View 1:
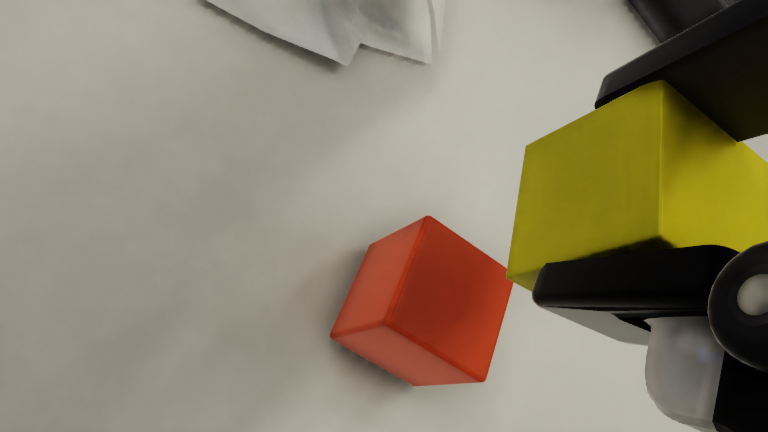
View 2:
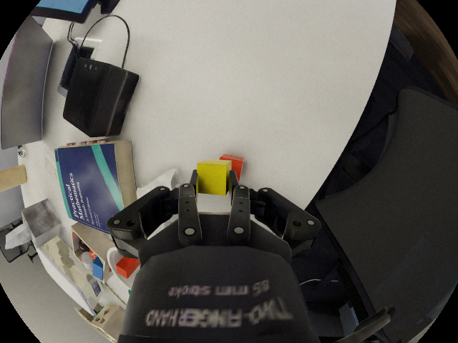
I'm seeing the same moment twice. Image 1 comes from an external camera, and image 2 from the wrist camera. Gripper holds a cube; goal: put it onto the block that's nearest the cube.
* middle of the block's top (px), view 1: [457, 296]
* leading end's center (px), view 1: [570, 240]
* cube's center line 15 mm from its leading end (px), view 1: [637, 220]
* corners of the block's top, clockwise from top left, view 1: [428, 211], [518, 273], [488, 384], [385, 322]
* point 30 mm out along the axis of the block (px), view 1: [552, 268]
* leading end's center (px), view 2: [218, 173]
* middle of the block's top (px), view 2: [229, 170]
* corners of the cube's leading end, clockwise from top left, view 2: [205, 159], [231, 160], [230, 187], [205, 185]
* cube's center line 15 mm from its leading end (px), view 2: [215, 176]
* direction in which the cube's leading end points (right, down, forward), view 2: [0.17, -0.20, 0.97]
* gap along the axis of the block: 30.4 mm
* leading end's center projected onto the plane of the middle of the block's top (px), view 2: [223, 167]
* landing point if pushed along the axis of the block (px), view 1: [473, 272]
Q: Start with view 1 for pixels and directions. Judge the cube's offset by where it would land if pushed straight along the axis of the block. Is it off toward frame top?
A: Yes
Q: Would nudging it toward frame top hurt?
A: Yes
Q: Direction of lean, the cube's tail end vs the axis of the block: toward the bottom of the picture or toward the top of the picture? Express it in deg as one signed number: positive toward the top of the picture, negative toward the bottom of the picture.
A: -1.0
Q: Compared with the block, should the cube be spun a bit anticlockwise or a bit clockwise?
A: clockwise
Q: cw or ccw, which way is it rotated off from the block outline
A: ccw
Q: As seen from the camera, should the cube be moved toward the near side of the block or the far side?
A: near
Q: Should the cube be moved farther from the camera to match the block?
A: No
